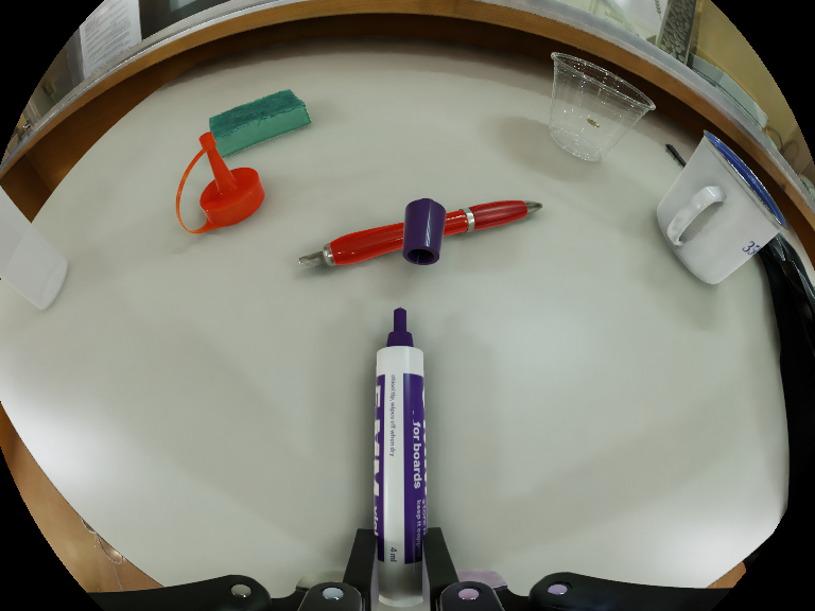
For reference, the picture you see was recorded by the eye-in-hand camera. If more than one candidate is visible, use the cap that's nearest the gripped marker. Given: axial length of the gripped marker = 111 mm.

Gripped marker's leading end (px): (400, 306)
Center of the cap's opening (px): (420, 256)
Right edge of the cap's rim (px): (434, 258)
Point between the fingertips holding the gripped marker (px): (400, 553)
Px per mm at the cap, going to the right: 2.4
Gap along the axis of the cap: 22 mm
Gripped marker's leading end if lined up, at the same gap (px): (415, 305)
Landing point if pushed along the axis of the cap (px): (406, 258)
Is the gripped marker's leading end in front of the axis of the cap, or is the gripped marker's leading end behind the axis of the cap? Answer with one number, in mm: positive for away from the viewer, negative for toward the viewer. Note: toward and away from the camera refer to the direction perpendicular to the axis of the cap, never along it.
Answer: 3
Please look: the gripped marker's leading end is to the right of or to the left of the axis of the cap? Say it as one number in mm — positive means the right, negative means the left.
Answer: -6
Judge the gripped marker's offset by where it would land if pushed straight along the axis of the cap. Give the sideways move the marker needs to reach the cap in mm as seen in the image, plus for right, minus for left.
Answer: +6 mm
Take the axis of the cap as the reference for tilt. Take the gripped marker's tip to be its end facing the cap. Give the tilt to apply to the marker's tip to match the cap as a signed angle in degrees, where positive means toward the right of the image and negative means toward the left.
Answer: +7°
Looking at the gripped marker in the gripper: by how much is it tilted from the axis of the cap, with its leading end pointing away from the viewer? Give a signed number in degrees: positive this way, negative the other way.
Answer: 6
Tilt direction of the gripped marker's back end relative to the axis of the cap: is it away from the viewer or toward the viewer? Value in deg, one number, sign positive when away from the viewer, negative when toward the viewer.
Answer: -6
